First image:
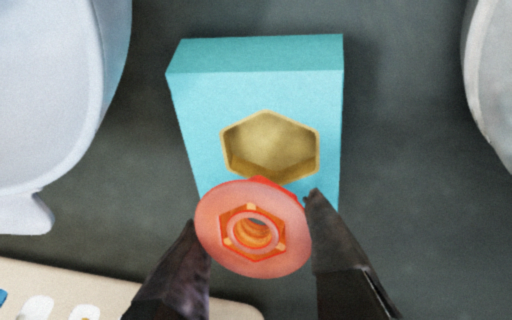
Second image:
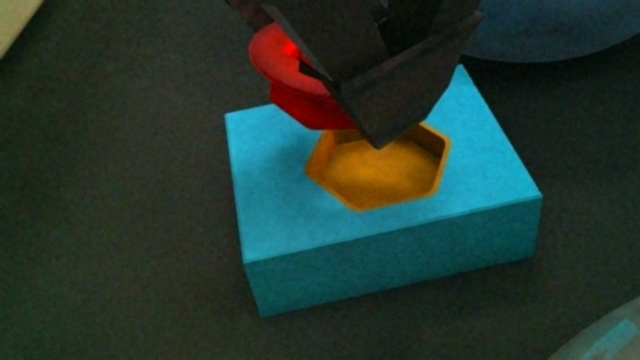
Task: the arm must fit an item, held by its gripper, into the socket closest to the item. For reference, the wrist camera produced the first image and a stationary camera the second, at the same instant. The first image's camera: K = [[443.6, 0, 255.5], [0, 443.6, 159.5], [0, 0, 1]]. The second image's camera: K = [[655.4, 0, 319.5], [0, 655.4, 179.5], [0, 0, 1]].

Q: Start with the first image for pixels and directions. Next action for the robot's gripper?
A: Tilt the item's back end 7.3° right and 13.2° away from the camera, pivoting on its leading end. Shift the item 9.4 mm toward the camera. Then push it straight in.
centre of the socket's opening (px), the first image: (270, 151)
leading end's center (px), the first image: (261, 209)
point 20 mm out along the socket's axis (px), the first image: (263, 197)
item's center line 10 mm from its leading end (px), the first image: (253, 229)
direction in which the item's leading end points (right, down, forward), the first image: [0.22, -0.50, 0.84]
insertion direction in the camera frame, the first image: [0.12, -0.70, 0.71]
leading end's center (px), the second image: (330, 100)
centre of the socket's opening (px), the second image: (377, 155)
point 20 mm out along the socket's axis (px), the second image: (372, 88)
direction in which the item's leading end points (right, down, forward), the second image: [-0.11, 0.79, 0.60]
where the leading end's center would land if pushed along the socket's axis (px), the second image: (338, 158)
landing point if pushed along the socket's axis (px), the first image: (266, 171)
